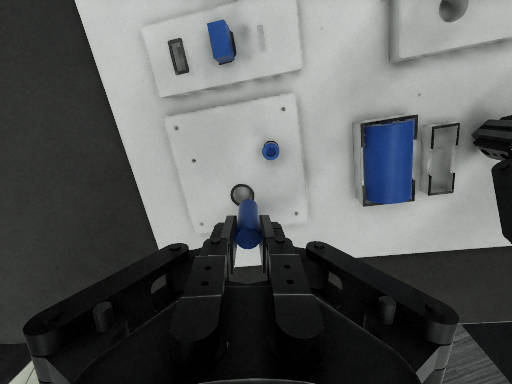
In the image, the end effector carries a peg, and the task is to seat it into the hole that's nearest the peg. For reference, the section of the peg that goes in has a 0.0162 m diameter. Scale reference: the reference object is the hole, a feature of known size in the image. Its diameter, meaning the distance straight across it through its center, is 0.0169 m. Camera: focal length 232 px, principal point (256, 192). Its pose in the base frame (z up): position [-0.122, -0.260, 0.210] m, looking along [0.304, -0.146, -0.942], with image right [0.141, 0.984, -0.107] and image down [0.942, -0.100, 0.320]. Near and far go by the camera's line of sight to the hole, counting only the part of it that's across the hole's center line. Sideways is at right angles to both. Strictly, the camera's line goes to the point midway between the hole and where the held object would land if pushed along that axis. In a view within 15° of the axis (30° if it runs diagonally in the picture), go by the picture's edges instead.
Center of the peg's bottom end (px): (248, 207)
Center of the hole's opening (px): (242, 195)
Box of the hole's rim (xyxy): [233, 186, 251, 204]
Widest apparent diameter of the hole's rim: 19 px
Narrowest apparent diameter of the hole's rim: 18 px
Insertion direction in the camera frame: [0.11, -0.32, 0.94]
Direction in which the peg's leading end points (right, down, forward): [-0.02, -0.33, 0.94]
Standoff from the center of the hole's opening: 15 mm
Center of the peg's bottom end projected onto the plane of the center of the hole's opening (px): (250, 201)
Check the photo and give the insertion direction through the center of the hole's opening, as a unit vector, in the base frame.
[0.00, 0.00, -1.00]
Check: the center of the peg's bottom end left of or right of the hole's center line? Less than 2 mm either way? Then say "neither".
Right
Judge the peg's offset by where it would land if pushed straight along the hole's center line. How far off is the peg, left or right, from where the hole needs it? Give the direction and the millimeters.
9 mm right
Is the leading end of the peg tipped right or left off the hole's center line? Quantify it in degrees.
7° left
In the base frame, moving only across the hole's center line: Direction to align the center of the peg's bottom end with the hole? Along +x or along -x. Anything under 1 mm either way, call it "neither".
-x
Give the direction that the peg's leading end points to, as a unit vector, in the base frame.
[-0.03, -0.13, -0.99]
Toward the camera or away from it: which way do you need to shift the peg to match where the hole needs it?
Toward
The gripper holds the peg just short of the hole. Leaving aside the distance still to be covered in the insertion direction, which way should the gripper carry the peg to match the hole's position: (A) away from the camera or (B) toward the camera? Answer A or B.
B
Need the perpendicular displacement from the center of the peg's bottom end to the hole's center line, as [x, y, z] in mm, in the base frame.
[-6.0, -6.6, 0.0]
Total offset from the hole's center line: 9 mm
